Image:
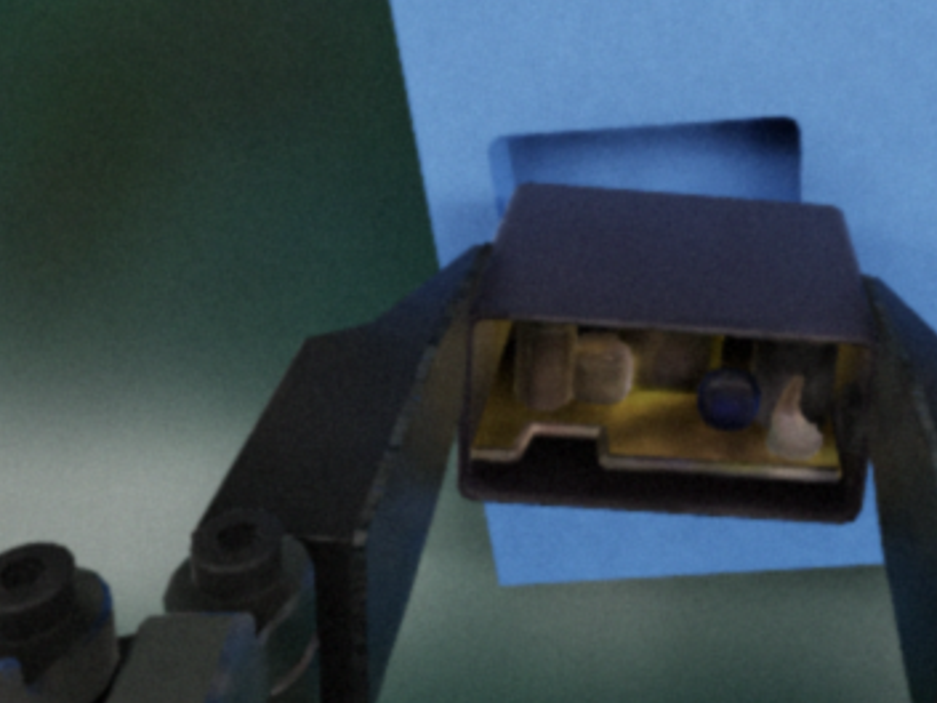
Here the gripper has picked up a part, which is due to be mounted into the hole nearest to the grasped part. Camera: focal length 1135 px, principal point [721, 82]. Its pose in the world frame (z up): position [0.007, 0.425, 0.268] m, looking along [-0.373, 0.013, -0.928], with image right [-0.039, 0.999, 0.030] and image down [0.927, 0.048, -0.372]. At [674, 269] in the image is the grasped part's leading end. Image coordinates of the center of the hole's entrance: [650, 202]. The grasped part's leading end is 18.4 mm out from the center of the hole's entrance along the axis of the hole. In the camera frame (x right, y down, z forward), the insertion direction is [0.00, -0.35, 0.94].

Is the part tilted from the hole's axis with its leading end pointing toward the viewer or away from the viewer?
away
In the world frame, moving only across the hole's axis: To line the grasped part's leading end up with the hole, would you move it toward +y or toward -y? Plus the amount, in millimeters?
4.8 mm -y
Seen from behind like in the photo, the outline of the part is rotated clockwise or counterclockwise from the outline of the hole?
clockwise
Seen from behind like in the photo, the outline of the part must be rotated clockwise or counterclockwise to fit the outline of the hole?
counterclockwise
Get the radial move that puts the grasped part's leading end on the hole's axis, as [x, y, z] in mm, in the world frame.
[-1.3, -4.8, 1.2]
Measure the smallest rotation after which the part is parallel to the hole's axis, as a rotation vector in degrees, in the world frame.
[1, 4, -1]
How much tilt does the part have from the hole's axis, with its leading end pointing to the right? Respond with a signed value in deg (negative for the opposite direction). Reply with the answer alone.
-1.0
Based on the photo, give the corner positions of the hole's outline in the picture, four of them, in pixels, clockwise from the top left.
[485, 136], [800, 114], [808, 266], [509, 285]
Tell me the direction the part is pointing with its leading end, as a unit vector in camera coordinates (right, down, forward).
[-0.02, -0.29, 0.96]
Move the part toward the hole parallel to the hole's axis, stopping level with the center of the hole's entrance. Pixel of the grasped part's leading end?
[678, 213]
